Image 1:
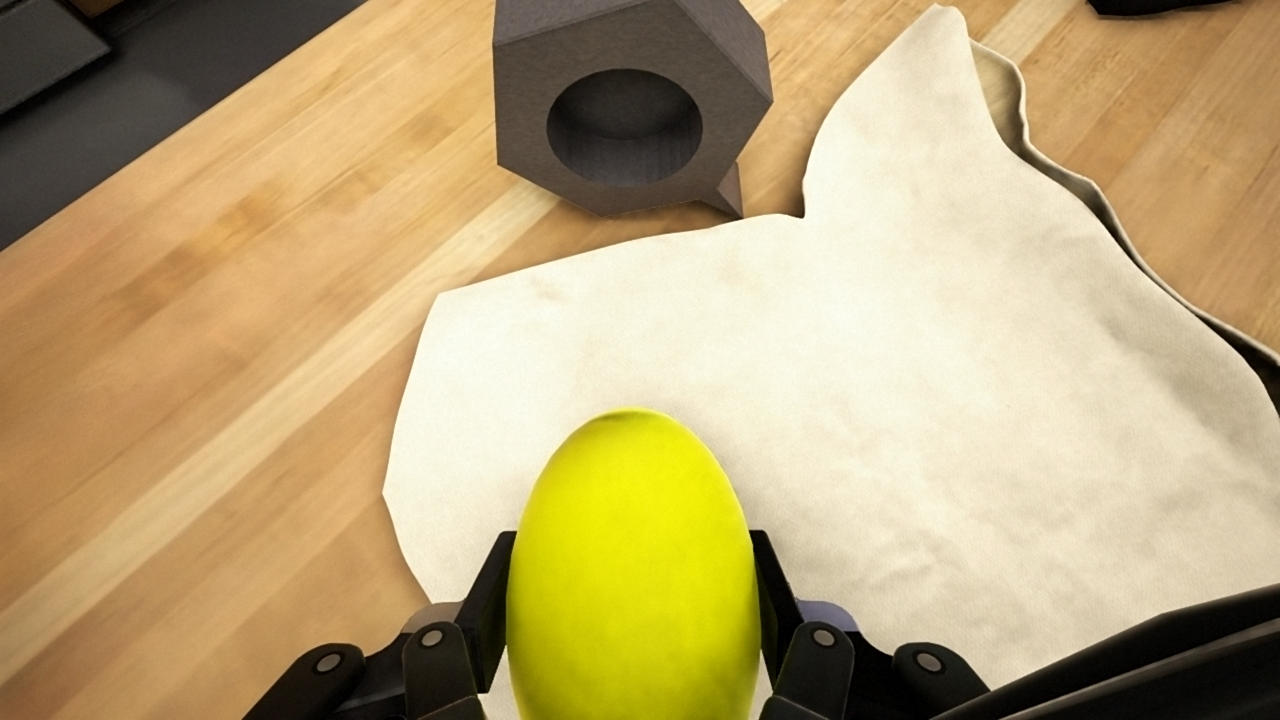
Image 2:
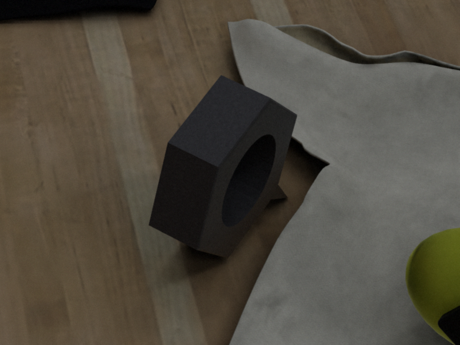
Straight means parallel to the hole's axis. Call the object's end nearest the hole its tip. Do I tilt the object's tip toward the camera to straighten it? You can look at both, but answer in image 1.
Yes.

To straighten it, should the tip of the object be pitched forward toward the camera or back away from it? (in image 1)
The tip should be pitched forward toward the camera.

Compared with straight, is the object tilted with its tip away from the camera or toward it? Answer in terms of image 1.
It's tilted with its tip away from the camera.
